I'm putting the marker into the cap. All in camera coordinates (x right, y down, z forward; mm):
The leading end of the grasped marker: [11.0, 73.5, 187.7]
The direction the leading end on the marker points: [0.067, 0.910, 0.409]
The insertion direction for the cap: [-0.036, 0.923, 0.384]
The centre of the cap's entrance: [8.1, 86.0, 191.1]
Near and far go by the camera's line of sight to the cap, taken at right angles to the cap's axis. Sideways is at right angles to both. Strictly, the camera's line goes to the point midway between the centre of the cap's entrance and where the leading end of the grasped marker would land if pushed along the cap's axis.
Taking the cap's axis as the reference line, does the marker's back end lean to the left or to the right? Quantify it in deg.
6° left

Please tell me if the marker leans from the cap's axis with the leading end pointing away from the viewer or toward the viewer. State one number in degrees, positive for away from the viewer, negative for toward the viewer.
2

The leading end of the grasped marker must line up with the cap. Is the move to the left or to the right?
left

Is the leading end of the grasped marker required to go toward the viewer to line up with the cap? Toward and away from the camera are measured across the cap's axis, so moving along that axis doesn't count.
yes
